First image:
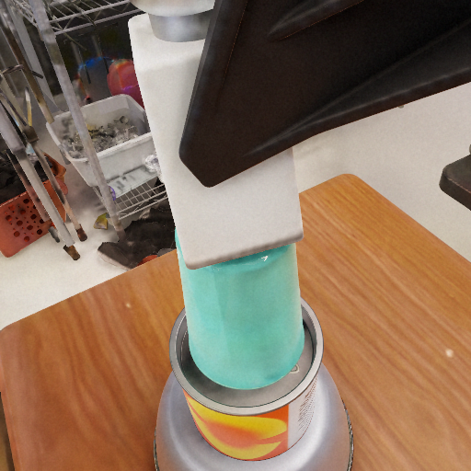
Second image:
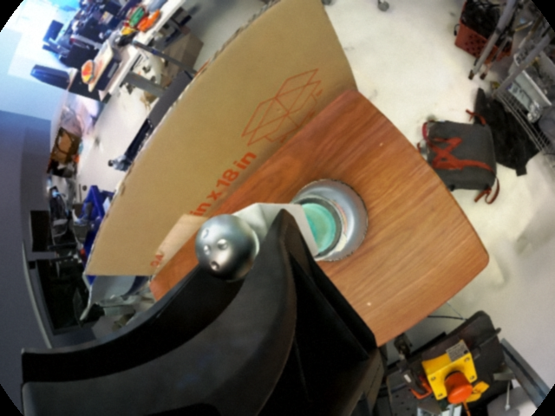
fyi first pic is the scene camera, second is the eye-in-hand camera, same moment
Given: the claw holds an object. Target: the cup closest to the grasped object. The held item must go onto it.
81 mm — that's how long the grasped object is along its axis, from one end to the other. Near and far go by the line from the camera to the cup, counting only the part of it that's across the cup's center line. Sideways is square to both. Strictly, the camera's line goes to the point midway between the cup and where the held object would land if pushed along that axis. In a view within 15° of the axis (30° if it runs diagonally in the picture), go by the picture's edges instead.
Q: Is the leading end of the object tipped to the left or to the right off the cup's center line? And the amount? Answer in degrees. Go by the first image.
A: right, 3°
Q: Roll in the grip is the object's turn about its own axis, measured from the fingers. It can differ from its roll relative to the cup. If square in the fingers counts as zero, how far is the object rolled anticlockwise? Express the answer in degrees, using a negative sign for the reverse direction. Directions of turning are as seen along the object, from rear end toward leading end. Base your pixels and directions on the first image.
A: -1
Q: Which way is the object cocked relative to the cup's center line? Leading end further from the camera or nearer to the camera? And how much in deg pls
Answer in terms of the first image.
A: further, 1°
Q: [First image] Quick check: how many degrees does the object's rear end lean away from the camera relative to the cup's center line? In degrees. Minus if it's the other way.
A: -1
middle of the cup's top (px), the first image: (233, 223)
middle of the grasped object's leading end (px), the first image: (233, 216)
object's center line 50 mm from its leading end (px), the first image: (203, 62)
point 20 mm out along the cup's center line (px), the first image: (228, 173)
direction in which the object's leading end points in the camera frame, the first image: [0.14, 0.68, 0.72]
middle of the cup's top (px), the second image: (288, 236)
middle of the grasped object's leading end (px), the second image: (287, 237)
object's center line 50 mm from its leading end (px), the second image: (250, 243)
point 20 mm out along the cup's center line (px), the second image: (277, 240)
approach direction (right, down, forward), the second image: [0.37, 0.01, 0.93]
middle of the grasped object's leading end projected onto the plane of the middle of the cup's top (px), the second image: (288, 237)
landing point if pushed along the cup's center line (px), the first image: (234, 223)
